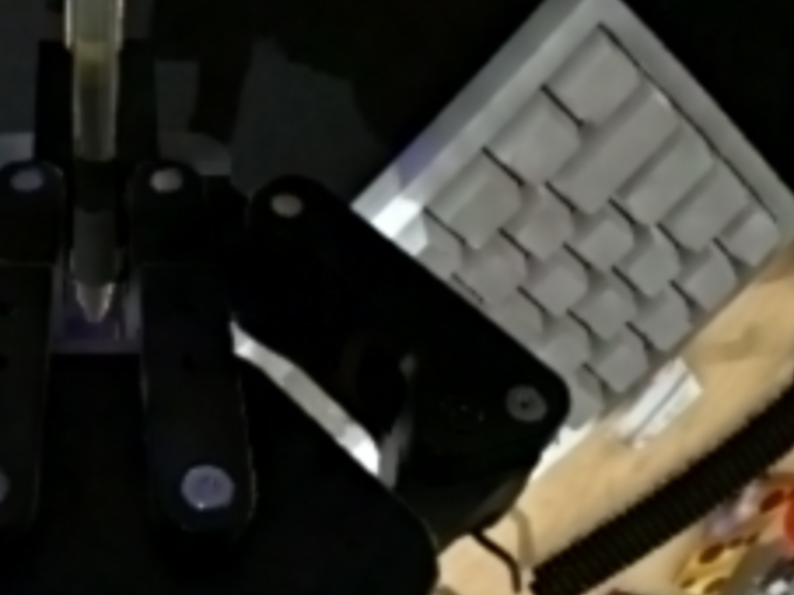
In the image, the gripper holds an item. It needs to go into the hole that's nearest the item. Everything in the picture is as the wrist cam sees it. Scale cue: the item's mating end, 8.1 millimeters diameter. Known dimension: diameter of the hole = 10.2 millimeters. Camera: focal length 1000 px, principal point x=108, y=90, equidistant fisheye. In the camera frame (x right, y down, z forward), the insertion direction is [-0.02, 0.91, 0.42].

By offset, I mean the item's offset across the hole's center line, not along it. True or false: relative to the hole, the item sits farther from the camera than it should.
True
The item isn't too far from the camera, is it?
Yes, it is.
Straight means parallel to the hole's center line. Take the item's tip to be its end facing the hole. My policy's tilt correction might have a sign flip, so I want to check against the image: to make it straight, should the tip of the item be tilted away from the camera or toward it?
The tip should be tilted toward the camera.
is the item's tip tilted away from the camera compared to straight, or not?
yes
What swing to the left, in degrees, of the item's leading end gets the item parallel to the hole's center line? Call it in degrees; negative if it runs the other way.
1
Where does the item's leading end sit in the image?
x=94, y=317
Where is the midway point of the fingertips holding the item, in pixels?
x=96, y=83
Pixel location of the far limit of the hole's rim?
x=80, y=315
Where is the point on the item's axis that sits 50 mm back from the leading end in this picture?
x=94, y=164
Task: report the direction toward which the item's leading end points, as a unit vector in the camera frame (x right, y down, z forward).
[-0.01, 0.79, 0.62]
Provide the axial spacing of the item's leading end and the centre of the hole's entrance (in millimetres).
1 mm
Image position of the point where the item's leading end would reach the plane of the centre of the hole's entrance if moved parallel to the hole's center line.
x=94, y=321
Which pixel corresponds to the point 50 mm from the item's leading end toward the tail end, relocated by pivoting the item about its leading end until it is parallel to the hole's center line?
x=96, y=134
